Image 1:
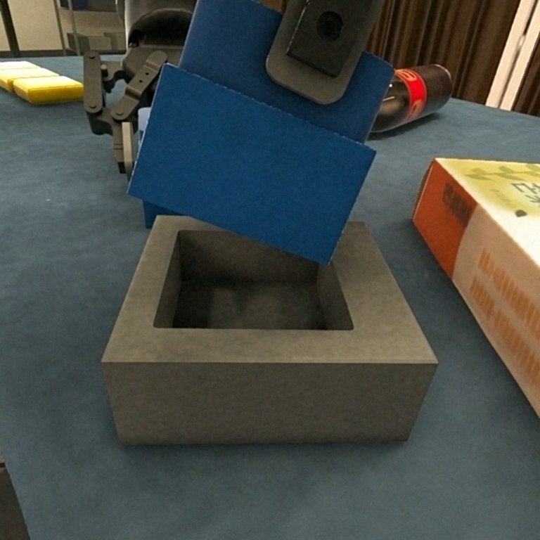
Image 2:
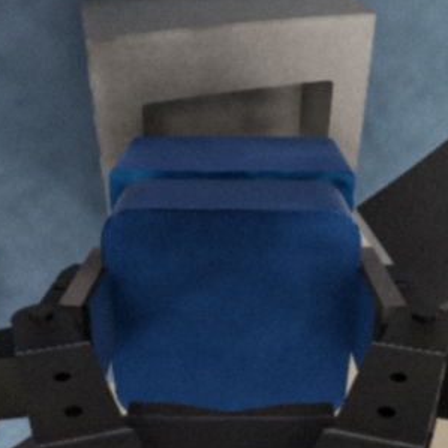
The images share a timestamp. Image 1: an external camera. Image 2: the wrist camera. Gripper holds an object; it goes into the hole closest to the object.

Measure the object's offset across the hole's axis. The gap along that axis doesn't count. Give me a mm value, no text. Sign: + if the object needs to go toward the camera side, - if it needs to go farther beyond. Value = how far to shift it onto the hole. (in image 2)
4.6
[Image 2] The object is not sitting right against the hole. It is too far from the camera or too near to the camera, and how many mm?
Too far from the camera, by 4.6 mm.
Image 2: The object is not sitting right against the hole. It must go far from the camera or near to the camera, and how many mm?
Near to the camera, by 4.6 mm.
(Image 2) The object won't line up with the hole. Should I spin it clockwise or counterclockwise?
Spin it 3° counterclockwise.
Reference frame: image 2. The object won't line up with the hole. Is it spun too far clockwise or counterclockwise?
It's spun 3° too far clockwise.
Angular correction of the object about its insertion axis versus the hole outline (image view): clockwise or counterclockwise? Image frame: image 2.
counterclockwise
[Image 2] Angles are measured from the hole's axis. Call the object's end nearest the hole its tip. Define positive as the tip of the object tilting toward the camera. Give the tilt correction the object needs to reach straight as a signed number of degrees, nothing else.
23
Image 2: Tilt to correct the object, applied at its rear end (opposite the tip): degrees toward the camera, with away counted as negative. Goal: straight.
-23°
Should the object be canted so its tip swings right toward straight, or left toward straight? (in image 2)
Left
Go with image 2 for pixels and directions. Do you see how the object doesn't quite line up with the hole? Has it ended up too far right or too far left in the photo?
It's ended up too far left.
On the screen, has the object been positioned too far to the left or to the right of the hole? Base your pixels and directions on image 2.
It has been positioned too far to the left.
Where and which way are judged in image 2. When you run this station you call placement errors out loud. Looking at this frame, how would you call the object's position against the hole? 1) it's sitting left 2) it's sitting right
1
